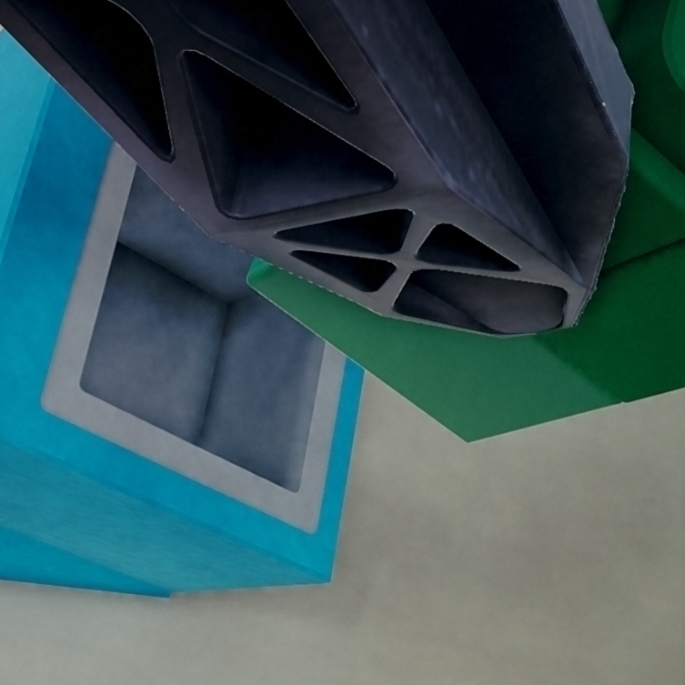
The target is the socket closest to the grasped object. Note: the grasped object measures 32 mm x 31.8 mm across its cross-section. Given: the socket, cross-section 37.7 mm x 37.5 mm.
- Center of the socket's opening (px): (222, 317)

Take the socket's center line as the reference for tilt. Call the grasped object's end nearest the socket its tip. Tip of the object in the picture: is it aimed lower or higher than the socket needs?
lower
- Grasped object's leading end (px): (402, 250)
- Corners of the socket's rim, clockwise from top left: (144, 135), (340, 259), (298, 495), (77, 389)
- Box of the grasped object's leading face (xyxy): [242, 60, 534, 446]
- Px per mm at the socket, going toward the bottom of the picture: 7.4
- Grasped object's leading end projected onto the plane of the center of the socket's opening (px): (208, 323)

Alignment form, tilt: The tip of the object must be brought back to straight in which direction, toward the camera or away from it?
The tip must be brought back 5° toward the camera.

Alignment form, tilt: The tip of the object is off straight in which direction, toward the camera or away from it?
The tip is off straight by 5° away from the camera.

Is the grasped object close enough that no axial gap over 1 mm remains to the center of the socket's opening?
No
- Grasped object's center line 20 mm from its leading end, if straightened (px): (568, 187)
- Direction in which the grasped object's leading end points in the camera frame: [-0.45, 0.22, 0.86]

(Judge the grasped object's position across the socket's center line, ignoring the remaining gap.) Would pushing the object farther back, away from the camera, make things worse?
No

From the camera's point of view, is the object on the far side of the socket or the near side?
The near side
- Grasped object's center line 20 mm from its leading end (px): (552, 174)

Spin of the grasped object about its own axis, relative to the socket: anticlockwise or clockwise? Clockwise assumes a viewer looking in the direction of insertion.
Clockwise
